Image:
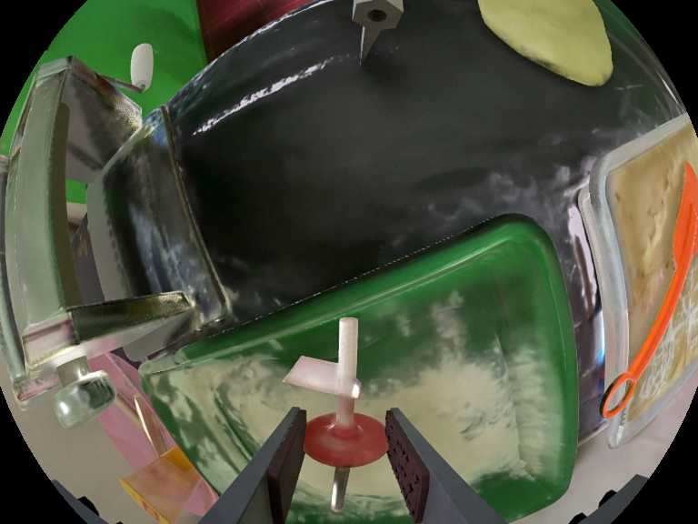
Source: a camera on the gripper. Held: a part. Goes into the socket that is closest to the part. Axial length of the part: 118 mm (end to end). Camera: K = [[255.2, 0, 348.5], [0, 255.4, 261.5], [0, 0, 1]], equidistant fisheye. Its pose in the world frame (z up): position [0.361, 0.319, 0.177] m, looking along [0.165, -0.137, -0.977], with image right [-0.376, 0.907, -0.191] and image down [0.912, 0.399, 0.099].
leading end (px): [348, 319]
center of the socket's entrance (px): [377, 15]
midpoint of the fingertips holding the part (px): [345, 430]
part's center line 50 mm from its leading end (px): [343, 428]
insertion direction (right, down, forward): [0.05, -0.99, -0.11]
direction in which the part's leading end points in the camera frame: [0.05, -1.00, -0.09]
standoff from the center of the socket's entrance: 0.1270 m
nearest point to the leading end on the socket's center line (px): [365, 320]
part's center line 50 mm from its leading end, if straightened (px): [343, 426]
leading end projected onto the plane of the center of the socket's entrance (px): [363, 15]

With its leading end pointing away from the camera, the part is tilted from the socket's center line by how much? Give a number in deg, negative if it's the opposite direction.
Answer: +1.3

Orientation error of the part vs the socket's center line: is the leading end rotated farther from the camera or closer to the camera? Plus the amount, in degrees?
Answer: farther, 1.3°

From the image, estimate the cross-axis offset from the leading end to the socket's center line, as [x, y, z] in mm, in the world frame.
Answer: [-2.0, 5.5, -0.8]

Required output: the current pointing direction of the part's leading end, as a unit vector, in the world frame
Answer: [-0.94, -0.34, -0.02]

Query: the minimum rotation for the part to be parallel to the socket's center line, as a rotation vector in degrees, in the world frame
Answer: [0, 1, 0]

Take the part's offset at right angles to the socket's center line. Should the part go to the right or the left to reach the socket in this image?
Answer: The right

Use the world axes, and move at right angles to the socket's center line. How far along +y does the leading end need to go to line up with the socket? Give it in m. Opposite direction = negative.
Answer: +0.0055
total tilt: 1.4°
